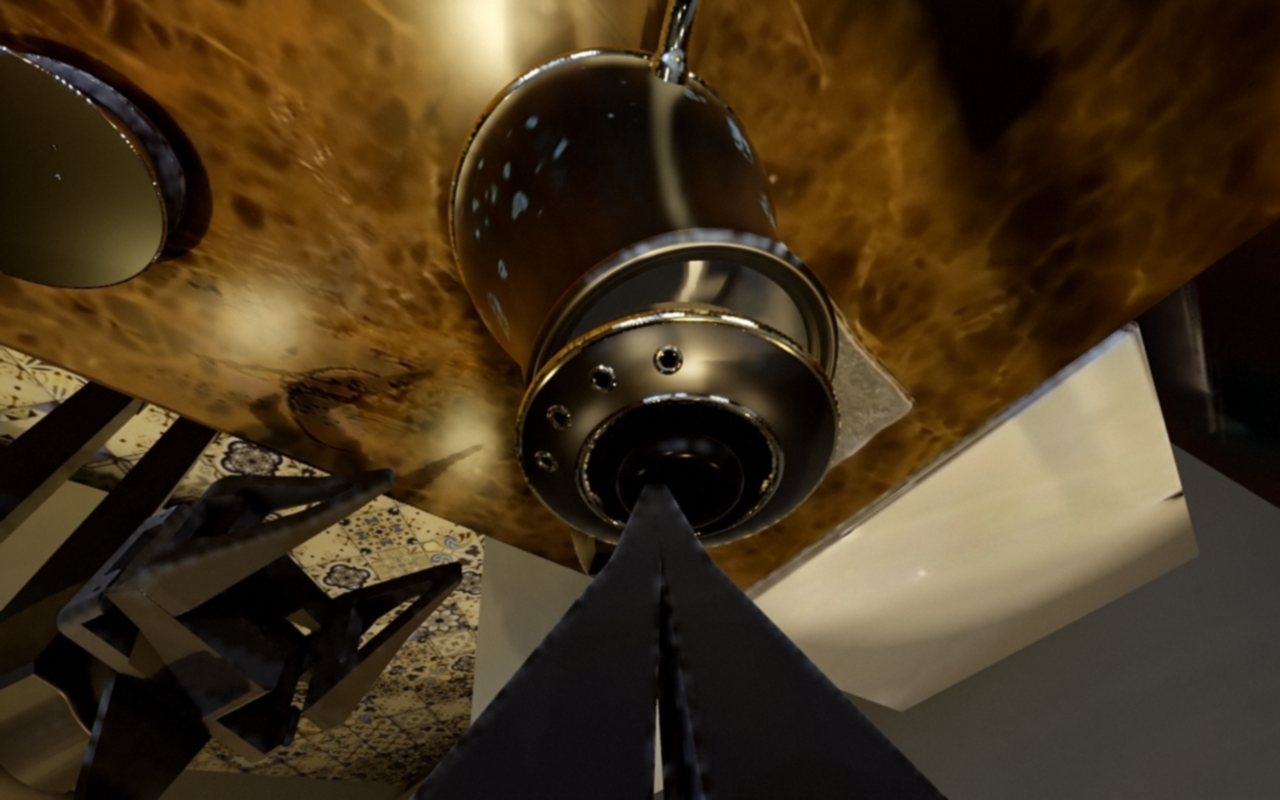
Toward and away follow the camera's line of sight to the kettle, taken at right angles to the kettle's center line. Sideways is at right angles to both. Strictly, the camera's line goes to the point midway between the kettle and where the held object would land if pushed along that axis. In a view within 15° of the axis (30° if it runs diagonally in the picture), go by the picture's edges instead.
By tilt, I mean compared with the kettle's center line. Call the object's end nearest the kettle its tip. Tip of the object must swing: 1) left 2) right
1

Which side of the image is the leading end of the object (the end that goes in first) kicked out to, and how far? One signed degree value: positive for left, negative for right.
-10°

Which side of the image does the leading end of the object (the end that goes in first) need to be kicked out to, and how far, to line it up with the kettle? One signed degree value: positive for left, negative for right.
10°

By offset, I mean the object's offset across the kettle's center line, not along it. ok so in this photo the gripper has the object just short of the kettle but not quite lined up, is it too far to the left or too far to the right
too far to the left

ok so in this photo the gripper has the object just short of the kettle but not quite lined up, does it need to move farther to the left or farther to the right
farther to the right
